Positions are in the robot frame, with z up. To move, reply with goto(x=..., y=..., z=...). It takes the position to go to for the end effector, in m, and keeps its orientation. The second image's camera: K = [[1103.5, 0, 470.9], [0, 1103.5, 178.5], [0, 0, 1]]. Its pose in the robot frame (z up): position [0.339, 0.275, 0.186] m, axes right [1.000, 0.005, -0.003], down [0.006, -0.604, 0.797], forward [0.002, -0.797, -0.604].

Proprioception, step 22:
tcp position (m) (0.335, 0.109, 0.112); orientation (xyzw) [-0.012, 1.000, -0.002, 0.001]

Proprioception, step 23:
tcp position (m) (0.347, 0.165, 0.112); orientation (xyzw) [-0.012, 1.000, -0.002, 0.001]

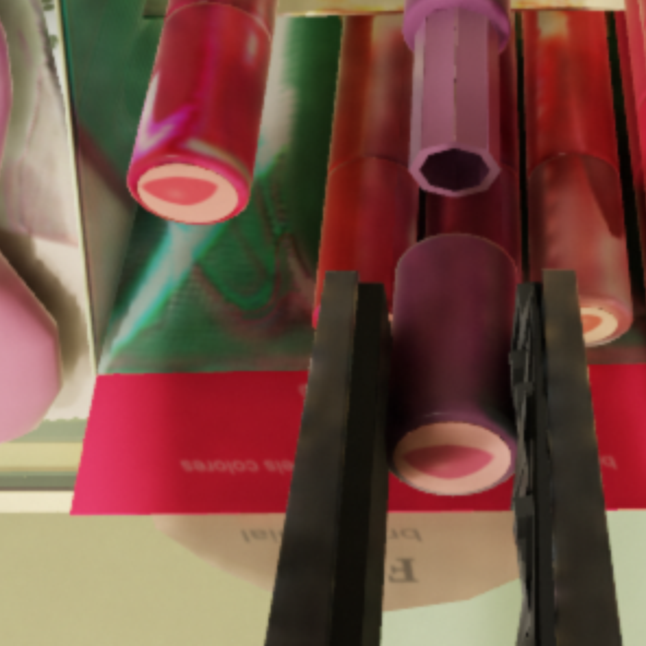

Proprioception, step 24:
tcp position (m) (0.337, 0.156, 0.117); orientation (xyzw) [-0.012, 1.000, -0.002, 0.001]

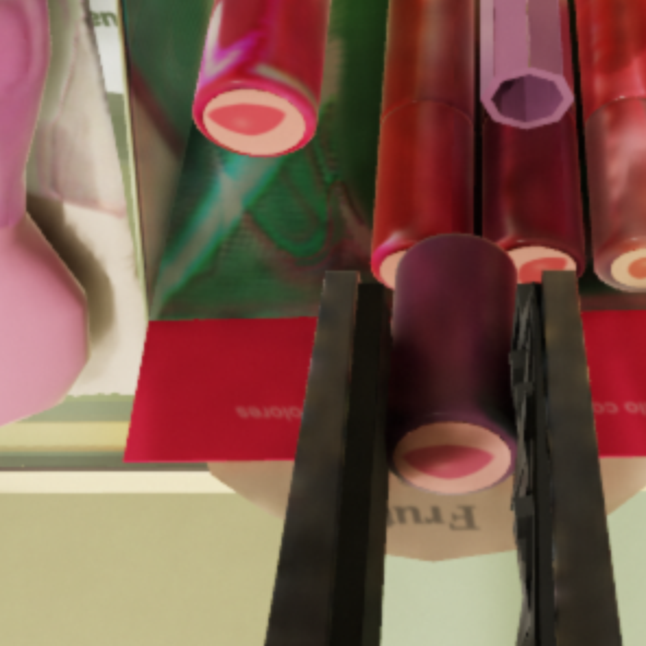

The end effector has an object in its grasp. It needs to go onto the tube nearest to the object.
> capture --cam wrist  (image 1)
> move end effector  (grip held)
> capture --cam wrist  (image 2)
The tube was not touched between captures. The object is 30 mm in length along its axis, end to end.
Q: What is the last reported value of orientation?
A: [-0.012, 1.000, -0.002, 0.001]
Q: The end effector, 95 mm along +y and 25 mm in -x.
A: goto(x=0.312, y=0.251, z=0.117)
